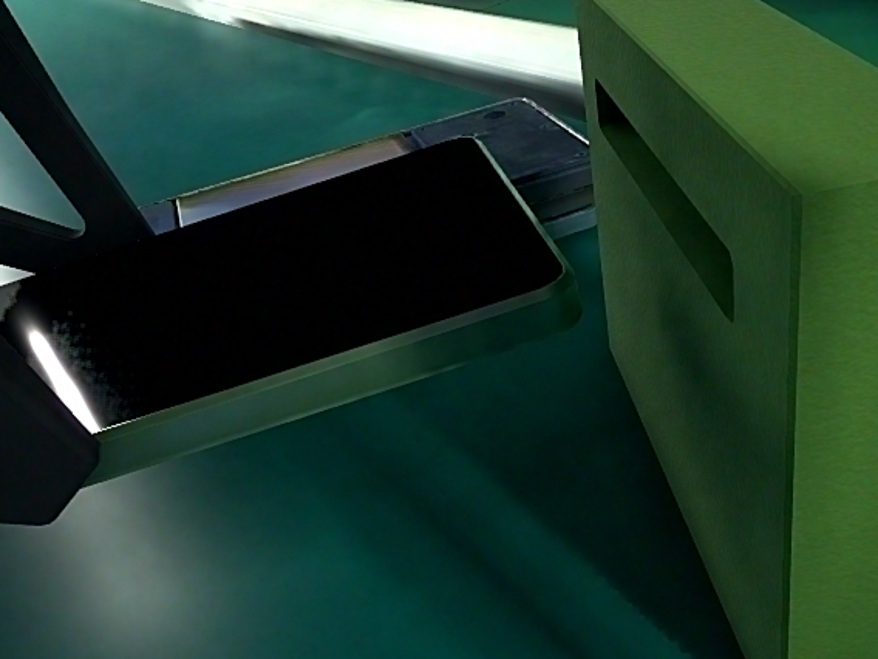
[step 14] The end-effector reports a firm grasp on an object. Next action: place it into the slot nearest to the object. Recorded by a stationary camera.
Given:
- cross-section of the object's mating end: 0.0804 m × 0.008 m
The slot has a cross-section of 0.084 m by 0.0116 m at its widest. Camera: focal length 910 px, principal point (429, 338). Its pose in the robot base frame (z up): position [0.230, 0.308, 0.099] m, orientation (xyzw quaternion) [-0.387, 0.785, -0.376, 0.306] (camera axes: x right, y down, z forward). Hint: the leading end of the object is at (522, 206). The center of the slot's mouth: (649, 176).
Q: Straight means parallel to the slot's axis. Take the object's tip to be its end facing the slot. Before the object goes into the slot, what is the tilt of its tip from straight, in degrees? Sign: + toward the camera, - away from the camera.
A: -3°

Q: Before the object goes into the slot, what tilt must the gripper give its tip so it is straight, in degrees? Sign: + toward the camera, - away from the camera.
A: +3°

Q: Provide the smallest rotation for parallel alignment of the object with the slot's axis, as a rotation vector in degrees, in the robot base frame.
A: [4, -2, -5]

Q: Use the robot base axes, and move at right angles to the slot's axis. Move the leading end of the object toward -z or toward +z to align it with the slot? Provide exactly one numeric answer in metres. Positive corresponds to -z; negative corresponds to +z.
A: -0.0008

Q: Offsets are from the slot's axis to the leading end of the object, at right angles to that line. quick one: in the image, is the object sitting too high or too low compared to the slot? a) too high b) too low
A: b

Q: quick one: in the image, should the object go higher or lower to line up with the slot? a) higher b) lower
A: a

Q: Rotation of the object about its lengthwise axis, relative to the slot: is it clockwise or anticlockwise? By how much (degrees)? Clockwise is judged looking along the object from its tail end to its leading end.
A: Anticlockwise, 4°

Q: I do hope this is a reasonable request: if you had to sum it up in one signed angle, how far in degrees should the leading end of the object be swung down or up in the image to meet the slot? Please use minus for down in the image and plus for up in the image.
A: -7°

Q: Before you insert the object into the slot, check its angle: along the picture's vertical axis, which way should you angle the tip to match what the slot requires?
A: Down

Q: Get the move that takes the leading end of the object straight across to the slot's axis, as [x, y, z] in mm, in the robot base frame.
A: [0.0, 0.0, 0.8]

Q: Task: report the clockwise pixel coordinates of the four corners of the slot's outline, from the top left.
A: (594, 76), (733, 256), (734, 328), (599, 128)

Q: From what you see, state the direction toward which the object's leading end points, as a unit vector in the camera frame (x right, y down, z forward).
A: [0.95, -0.31, -0.01]

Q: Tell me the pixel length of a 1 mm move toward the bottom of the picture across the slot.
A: 5.8

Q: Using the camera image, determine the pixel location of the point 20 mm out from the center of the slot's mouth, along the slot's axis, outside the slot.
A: (537, 199)

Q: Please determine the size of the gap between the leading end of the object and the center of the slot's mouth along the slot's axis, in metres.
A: 0.0228 m

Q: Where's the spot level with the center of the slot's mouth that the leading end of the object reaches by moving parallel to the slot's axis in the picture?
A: (650, 180)

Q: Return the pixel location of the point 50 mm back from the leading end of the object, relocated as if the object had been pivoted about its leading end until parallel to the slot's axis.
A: (248, 263)
